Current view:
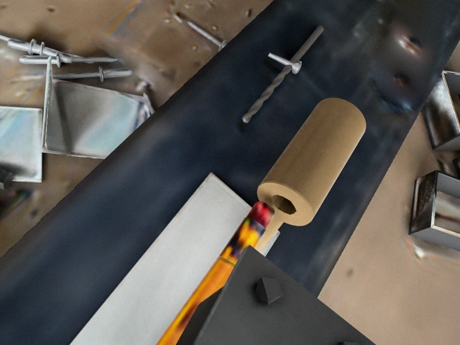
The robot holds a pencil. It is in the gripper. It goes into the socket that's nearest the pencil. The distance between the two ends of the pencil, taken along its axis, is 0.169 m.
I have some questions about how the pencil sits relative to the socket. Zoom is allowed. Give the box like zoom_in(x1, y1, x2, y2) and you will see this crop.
zoom_in(220, 150, 330, 260)
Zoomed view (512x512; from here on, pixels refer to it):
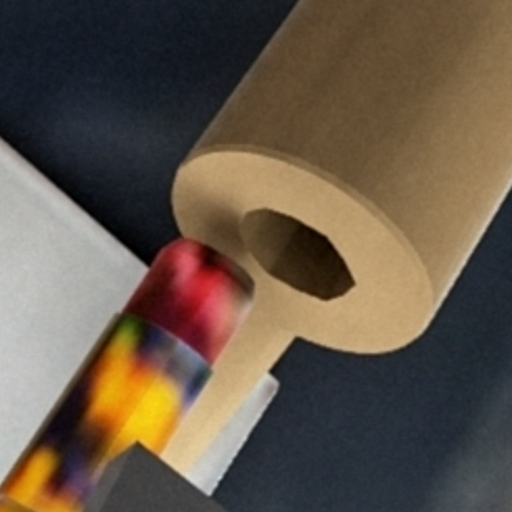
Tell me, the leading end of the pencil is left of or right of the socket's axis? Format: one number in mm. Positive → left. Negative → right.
4
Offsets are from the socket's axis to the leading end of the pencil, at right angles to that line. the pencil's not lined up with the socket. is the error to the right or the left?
to the left
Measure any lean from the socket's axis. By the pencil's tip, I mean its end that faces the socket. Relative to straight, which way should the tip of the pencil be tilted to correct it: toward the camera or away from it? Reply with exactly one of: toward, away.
away
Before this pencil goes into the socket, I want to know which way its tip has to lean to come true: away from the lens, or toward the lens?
Away from the lens
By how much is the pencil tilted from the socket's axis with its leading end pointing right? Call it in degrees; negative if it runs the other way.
0.5
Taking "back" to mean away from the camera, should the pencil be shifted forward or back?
forward
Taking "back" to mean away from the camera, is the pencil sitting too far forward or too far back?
too far back
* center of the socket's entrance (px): (295, 255)
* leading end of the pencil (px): (219, 261)
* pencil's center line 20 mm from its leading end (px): (62, 489)
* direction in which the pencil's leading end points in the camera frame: [0.57, -0.77, 0.30]
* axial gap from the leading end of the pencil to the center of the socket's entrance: 3 mm
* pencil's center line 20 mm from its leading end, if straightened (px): (73, 475)
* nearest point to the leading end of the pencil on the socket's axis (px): (275, 286)
